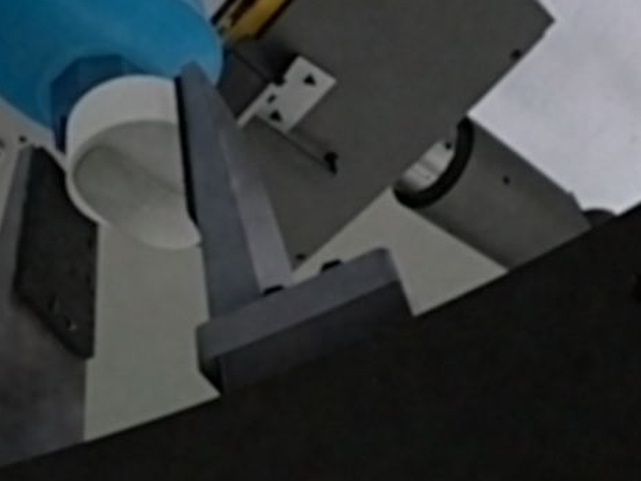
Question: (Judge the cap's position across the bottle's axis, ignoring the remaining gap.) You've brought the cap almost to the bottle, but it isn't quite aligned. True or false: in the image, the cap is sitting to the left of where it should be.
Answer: False
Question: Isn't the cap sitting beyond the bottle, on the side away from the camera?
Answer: No
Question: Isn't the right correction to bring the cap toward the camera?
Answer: No
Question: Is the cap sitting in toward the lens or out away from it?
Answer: in
